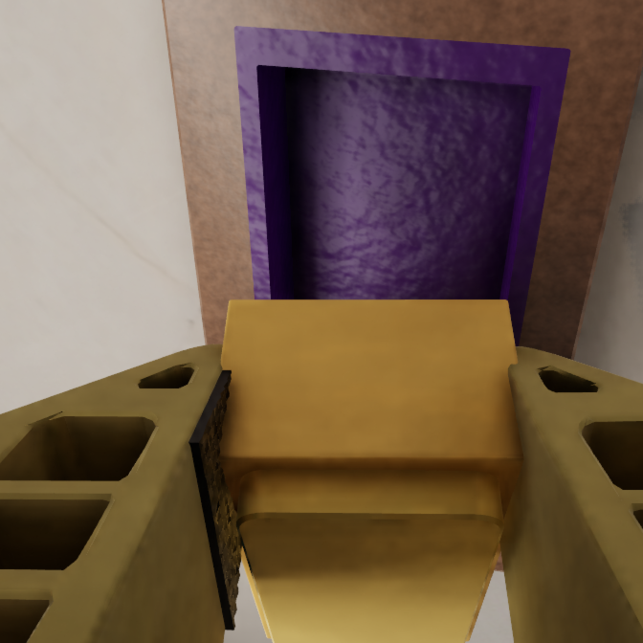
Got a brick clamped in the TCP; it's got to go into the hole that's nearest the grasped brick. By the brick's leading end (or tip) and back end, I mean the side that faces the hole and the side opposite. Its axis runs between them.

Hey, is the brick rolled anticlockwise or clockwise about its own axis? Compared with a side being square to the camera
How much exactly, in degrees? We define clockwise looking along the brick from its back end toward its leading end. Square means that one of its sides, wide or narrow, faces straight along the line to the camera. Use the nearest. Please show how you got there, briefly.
Across its leading end, its midline runs from (256, 430) to (478, 431)
Square to the camera, that would run from (256, 430) to (478, 431)
So it's rolled about 0°
Answer: 0°
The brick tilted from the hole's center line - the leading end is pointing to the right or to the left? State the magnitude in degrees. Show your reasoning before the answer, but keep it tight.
Leading end at (366, 431)
20 mm back along its center line: (368, 578)
If it were straight, that would be at (342, 558)
The difference has a component of 30.4 px to the right
At about 8.11 px/mm, that's 30.4 / 8.11 = 3.7 mm
Its back end leans asin(3.7 / 20) = 11° that way, so its leading end points to the left
Answer: left, 11°
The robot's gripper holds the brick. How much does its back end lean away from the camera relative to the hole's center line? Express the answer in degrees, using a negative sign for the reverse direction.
12
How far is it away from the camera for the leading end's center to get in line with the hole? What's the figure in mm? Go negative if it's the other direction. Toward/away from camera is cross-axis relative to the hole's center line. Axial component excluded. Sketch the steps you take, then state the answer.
Leading end at (366, 431), hole at (385, 285)
Gap along the axis ≈ 15.3 mm
Pushed straight in, it lands at (381, 356)
Its miss has a component of 69.7 px further from the camera
Scale that way ≈ 4.83 px/mm
Offset = 69.7 / 4.83 = 14.4 mm
Answer: -14.4
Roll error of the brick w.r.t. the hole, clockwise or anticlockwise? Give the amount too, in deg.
0°
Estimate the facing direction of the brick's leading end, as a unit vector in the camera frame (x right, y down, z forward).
[0.02, -0.73, 0.68]
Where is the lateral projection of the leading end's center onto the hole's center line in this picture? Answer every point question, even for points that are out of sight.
(370, 357)
